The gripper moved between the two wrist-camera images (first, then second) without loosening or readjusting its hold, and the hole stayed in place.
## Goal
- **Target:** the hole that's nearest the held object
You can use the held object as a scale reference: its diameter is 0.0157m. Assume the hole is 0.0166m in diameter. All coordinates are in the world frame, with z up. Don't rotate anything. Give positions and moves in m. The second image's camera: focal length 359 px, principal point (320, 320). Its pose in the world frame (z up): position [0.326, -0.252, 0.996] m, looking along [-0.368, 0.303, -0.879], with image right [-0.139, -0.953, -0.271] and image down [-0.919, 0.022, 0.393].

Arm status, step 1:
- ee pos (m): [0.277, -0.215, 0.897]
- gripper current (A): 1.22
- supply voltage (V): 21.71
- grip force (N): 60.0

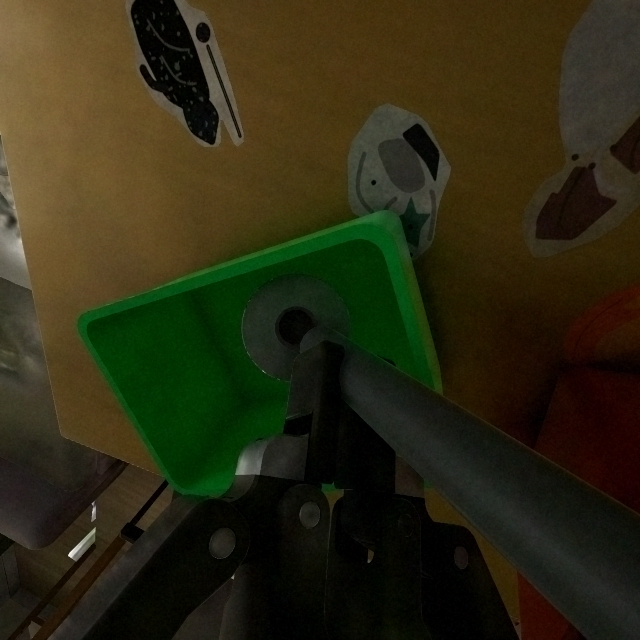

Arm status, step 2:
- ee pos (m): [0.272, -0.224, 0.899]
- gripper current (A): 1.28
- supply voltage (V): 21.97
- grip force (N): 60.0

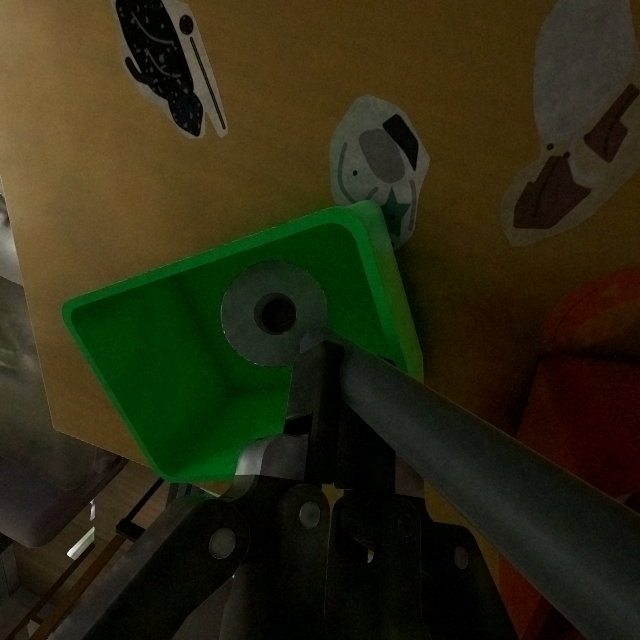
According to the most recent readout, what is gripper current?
1.28 A
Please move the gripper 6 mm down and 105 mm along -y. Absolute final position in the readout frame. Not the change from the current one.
[0.272, -0.329, 0.893]
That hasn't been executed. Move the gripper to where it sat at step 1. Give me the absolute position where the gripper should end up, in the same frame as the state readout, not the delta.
[0.277, -0.215, 0.897]
